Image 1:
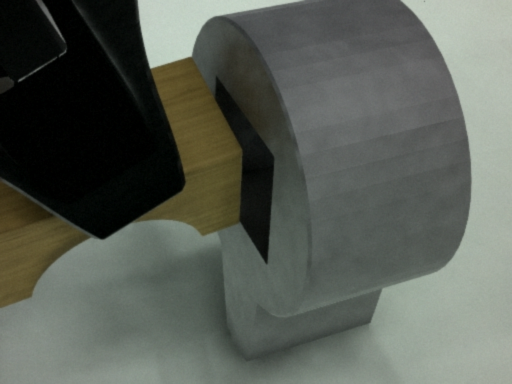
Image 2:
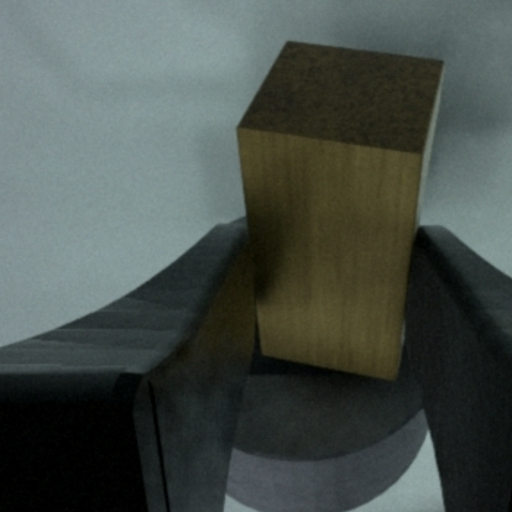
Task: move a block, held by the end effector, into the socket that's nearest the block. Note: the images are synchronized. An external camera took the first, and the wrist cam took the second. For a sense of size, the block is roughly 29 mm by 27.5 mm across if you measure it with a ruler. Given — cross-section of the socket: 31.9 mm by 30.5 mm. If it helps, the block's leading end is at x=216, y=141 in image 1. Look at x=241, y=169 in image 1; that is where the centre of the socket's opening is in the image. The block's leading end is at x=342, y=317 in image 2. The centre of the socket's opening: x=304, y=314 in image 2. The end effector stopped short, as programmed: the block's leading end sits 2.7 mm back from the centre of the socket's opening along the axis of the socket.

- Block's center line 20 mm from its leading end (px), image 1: x=131, y=168
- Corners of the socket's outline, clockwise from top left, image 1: x=215, y=74, x=274, y=157, x=267, y=266, x=214, y=180
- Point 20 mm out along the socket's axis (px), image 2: x=302, y=261
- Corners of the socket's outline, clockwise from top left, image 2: x=238, y=260, x=370, y=260, x=377, y=374, x=227, y=375
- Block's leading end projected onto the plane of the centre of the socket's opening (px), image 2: x=341, y=323
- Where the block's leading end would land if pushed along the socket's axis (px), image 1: x=227, y=138
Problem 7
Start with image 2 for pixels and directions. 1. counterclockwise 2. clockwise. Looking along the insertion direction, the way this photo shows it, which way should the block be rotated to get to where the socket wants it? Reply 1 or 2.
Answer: 1
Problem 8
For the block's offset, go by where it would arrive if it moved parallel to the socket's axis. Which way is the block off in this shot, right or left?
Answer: It's off to the right.
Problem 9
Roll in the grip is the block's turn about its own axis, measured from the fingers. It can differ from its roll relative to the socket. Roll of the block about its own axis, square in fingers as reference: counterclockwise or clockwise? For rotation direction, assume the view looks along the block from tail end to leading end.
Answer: Clockwise
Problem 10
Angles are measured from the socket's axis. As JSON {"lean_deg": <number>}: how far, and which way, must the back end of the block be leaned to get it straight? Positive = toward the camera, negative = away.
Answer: {"lean_deg": 6}
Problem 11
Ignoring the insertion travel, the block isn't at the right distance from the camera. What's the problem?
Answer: It's too close to the camera.
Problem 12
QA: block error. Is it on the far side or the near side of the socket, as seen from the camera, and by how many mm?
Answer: Near side, 2.6 mm
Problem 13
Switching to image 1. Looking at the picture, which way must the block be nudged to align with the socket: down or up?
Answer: Down
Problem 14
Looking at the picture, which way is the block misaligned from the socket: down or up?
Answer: Up
